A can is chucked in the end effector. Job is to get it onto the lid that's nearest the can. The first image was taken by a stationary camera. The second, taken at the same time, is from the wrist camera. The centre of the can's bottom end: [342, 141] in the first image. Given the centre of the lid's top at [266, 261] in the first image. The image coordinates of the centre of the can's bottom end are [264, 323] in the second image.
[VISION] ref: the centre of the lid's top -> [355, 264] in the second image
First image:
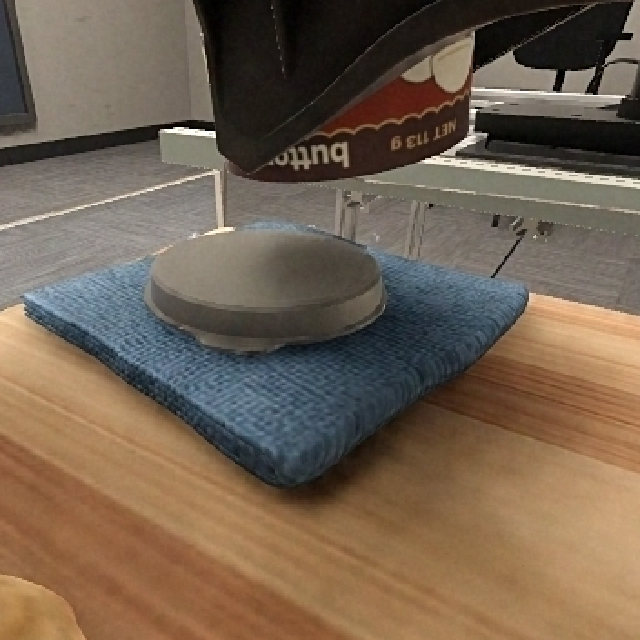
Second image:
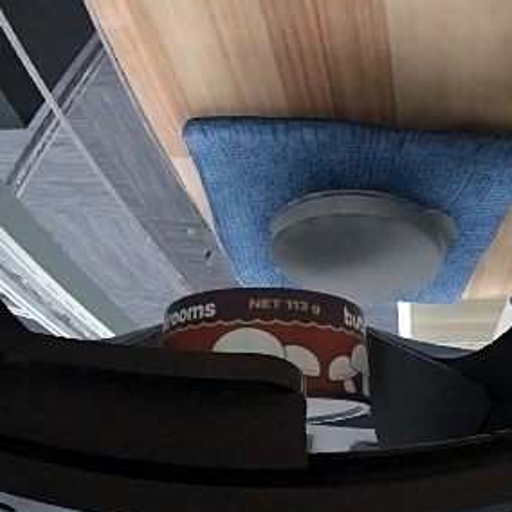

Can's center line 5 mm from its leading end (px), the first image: [340, 121]
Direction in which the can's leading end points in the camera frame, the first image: [0.16, 0.79, 0.60]
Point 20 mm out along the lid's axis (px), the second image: [349, 315]
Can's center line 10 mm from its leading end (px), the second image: [264, 352]
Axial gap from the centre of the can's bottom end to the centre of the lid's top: 27.8 mm
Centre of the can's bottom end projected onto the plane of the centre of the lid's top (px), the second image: [279, 253]
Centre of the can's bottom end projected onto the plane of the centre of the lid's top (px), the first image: [334, 241]
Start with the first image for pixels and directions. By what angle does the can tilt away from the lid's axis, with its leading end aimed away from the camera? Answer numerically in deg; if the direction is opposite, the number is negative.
5.5
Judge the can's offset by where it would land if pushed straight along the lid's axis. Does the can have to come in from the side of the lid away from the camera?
Yes
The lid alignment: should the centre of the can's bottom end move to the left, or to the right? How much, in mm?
Left, 19.2 mm
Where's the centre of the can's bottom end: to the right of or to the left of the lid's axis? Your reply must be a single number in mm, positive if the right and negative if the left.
19.2
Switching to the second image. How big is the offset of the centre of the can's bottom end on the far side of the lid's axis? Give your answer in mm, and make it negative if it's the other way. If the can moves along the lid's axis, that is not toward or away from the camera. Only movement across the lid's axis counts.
-0.2
